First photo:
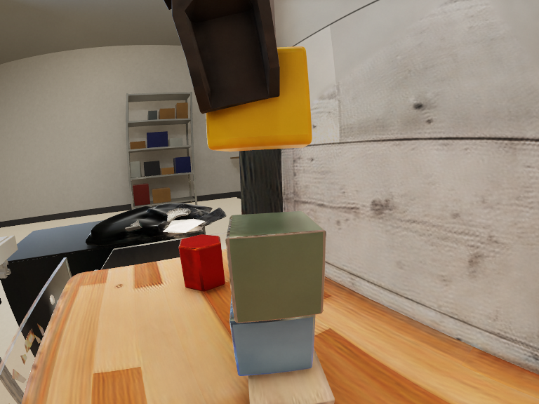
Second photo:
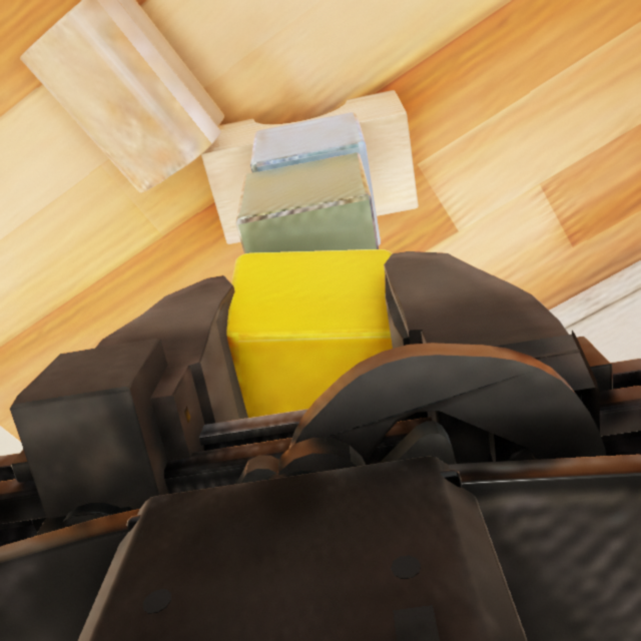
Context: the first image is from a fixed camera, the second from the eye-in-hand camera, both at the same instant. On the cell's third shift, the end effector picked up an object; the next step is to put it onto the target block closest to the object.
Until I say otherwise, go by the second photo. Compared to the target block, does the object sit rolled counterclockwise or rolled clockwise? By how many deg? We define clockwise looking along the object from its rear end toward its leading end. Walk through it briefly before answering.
Across its leading end, its midline runs from (243, 319) to (389, 315)
Matched to the target block, that would run from (245, 330) to (388, 305)
So it's rolled about 10° clockwise
=> Clockwise, 10°
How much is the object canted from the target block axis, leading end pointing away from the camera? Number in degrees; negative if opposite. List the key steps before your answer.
Leading end at (316, 317)
20 mm back along its center line: (318, 378)
If it were straight, that would be at (319, 379)
The difference has a component of 0.8 px toward the camera
At about 4.79 px/mm, that's 0.8 / 4.79 = 0.2 mm
Its rear end leans asin(0.2 / 20) = 1° that way, so its leading end points away from the camera
=> 1
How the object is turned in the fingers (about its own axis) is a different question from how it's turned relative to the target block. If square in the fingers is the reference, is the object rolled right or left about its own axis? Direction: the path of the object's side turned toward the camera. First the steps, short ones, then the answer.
Across its leading end, its midline runs from (243, 319) to (389, 315)
Square in the fingers, that would run from (244, 329) to (388, 306)
So it's rolled about 9° right
=> Right
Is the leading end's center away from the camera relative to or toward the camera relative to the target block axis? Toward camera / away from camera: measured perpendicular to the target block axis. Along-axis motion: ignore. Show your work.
The second photo: leading end at (316, 317), target block at (315, 267)
The first photo: leading end at (263, 148), target block at (271, 221)
Let g be the gap along the axis, d the offset away from the second photo's camera, and s the offset to the right in the second photo
s ≈ -0.4 mm
In the second photo it looks 9.7 mm out along the axis: 0.46 g + 0.89 d = 9.7
In the first photo it looks 23.8 mm out along the axis: 0.97 g - 0.01 d + 0.24 s = 23.8
Solving: g = 24.6 mm, d = -1.8 mm
=> Toward
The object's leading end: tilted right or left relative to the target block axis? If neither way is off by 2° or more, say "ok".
ok
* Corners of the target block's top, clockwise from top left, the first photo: (229, 214), (303, 210), (327, 230), (224, 237)
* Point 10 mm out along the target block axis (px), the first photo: (270, 192)
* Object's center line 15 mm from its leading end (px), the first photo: (260, 103)
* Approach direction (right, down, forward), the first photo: [0.04, 0.99, 0.17]
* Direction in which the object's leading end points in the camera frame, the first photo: [0.05, 0.98, 0.17]
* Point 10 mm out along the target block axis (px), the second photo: (316, 288)
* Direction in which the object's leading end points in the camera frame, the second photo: [-0.03, -0.52, 0.86]
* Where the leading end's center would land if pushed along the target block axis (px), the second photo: (313, 260)
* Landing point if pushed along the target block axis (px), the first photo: (266, 222)
